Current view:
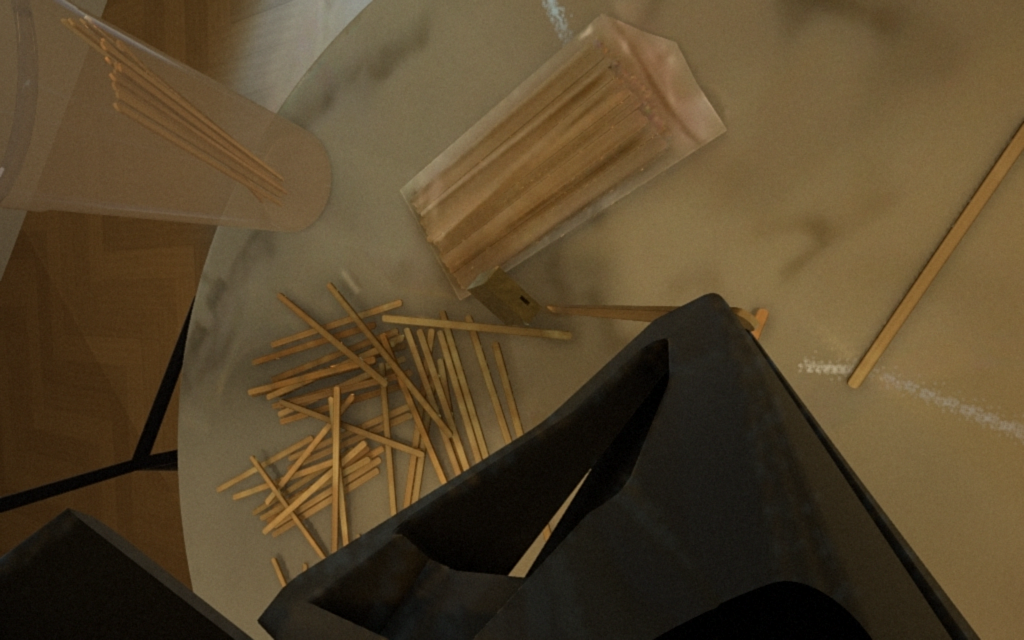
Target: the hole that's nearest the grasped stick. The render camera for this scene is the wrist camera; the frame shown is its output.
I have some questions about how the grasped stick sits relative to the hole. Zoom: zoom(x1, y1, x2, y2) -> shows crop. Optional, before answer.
zoom(500, 250, 620, 370)
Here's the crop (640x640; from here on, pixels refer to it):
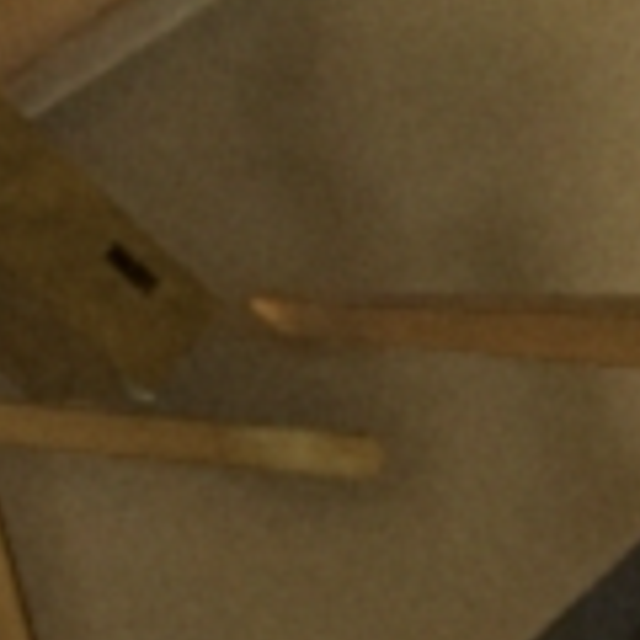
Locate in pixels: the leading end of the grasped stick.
(270, 312)
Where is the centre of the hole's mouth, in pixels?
(131, 269)
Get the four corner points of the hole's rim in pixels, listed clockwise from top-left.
(116, 240), (160, 281), (147, 298), (102, 257)
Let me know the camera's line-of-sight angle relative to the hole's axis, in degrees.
23°
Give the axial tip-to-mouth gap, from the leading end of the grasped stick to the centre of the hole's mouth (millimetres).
10 mm
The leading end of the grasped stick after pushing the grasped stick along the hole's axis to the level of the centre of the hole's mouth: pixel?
(223, 317)
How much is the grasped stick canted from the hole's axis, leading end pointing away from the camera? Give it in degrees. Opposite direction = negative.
+13
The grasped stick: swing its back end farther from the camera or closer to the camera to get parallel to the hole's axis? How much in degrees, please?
Farther, 13°
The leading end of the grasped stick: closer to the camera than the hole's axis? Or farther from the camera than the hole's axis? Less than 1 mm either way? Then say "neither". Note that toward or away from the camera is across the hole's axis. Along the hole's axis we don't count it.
Farther
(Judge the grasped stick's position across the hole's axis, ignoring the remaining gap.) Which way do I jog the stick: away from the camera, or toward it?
toward
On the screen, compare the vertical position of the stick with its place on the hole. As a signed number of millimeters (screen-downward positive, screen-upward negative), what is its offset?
+6 mm
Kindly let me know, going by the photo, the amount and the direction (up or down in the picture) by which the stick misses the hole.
Down, 6 mm
